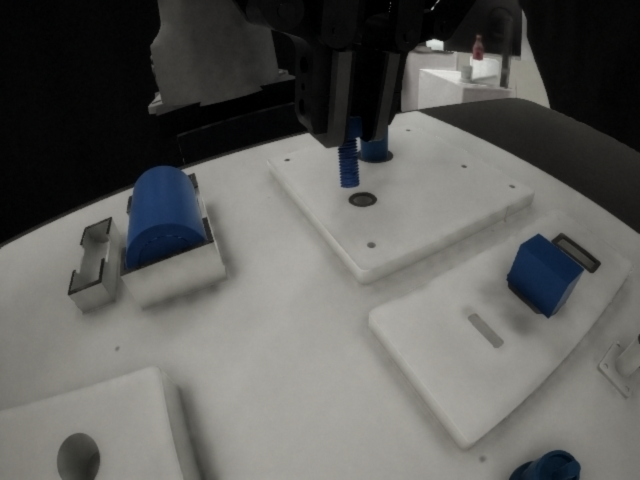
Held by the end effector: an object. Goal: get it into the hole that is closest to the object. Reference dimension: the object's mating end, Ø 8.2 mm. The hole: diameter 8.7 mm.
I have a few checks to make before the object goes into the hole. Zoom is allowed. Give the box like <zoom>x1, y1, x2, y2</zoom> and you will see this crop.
<zoom>280, 130, 410, 260</zoom>
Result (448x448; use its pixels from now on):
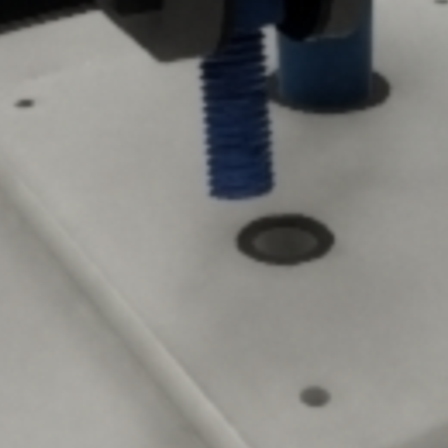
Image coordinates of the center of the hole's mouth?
[285, 238]
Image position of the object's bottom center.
[241, 192]
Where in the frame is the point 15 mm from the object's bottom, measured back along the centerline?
[233, 70]
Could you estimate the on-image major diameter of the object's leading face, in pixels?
67 px
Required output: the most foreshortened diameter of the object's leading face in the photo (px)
16 px
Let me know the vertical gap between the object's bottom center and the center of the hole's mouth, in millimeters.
11.3 mm
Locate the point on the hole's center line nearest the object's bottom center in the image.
[284, 164]
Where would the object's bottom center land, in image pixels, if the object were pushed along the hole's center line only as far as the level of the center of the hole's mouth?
[244, 268]
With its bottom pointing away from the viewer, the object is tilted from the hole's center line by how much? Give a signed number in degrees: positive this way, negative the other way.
-16
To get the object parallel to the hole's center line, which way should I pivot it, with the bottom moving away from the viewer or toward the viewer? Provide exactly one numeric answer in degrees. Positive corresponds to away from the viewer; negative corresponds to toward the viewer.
16
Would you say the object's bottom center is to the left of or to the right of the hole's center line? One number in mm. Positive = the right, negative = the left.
-5.4
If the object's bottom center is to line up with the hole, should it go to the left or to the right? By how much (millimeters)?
Right, 5.4 mm
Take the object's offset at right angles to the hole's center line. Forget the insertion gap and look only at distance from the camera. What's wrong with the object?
Too close to the camera.
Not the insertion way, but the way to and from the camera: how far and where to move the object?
7.0 mm farther from the camera
